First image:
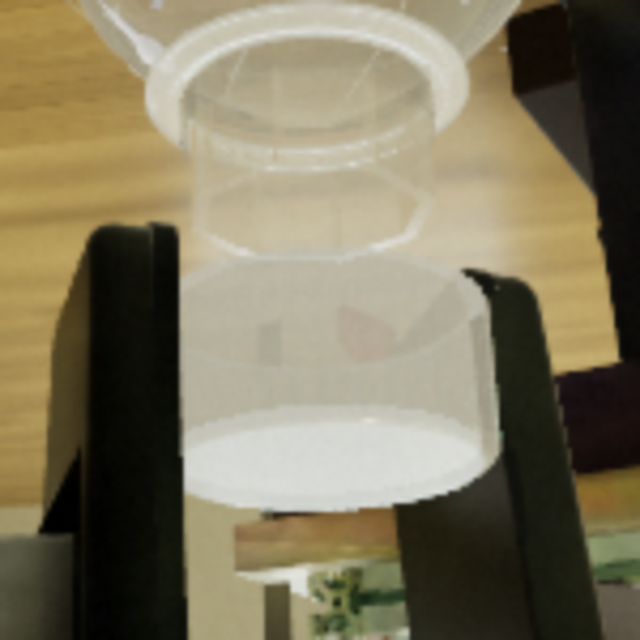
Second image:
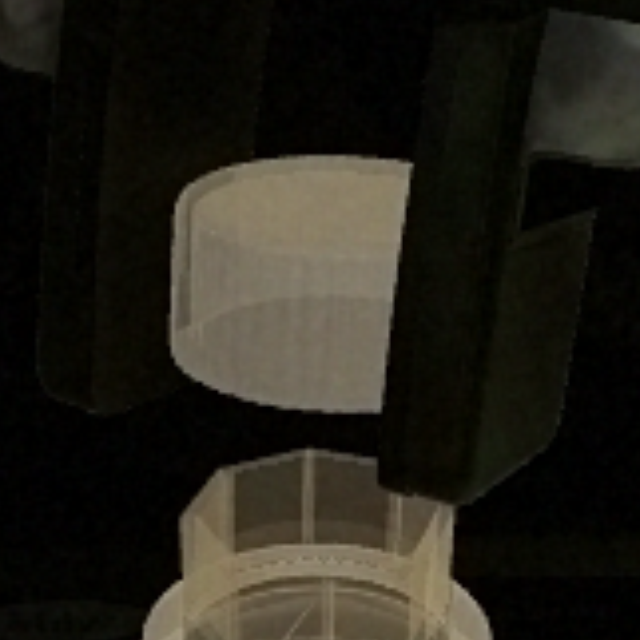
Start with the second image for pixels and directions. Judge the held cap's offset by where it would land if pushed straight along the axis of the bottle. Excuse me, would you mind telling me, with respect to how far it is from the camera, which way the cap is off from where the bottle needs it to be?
Too far from the camera
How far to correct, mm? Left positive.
1.3 mm
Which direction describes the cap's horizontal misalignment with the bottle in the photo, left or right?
Right
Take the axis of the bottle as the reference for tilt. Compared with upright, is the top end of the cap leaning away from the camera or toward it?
away
